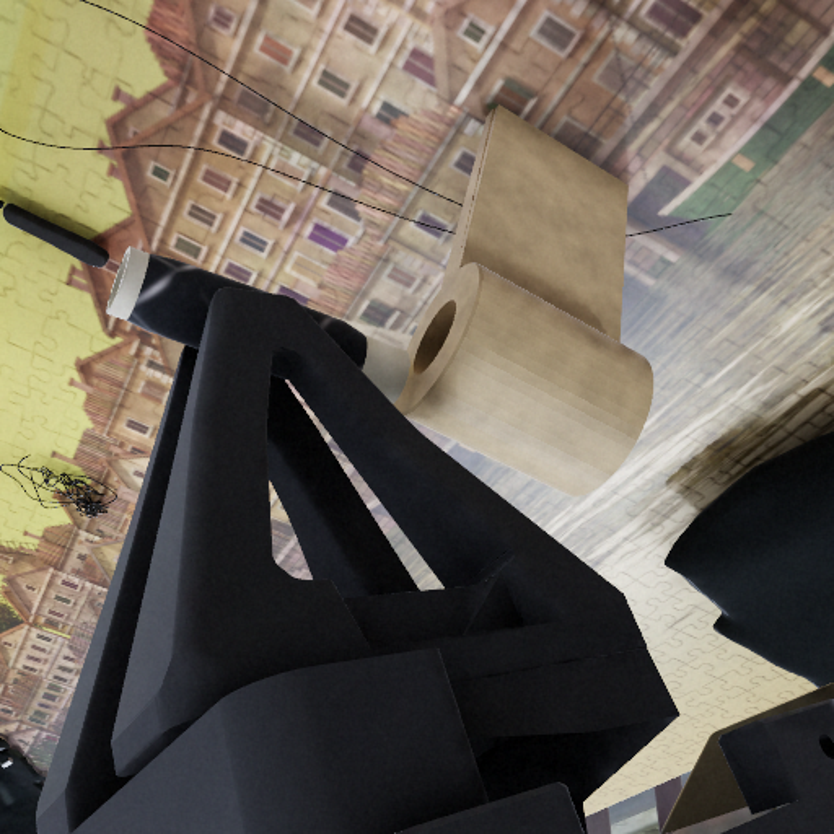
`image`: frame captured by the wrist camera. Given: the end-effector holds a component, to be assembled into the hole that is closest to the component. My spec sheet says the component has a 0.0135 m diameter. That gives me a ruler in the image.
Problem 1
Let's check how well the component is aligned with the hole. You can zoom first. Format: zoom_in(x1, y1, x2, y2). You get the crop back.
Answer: zoom_in(110, 160, 490, 540)
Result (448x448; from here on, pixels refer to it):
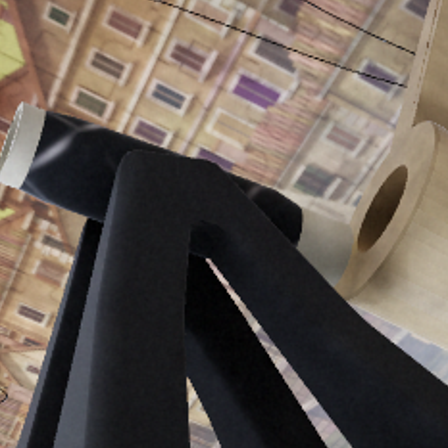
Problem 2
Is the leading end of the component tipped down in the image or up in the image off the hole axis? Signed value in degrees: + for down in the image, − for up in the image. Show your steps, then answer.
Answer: Leading end at (334, 257)
50 mm back along its center line: (24, 147)
If it were straight, that would be at (38, 110)
The difference has a component of 35.5 px down in the image
At about 6.96 px/mm, that's 35.5 / 6.96 = 5.1 mm
Its back end leans asin(5.1 / 50) = 6° that way, so its leading end points up in the image
Final answer: -6
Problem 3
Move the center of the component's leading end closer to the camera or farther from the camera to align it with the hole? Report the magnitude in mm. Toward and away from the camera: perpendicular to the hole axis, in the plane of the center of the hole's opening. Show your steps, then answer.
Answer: Leading end at (334, 257), hole at (381, 208)
Gap along the axis ≈ 2.9 mm
Pushed straight in, it lands at (349, 264)
Its miss has a component of 3.1 px farther from the camera
Scale that way ≈ 1.62 px/mm
Offset = 3.1 / 1.62 = 1.9 mm
Final answer: closer, 1.9 mm
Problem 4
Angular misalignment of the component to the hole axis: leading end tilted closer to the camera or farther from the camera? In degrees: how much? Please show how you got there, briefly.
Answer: If it were straight, the component would be seen about 76° from end-on
It's seen about 66° from end-on
Its back end leans 76 - 66 = 10° closer to the camera, so its leading end points farther from the camera
Final answer: farther, 10°
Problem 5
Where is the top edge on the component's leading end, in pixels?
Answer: (347, 223)
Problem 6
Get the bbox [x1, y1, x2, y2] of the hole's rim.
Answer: [357, 164, 407, 252]
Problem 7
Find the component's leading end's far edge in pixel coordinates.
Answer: (321, 250)
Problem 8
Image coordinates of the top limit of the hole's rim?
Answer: (404, 164)
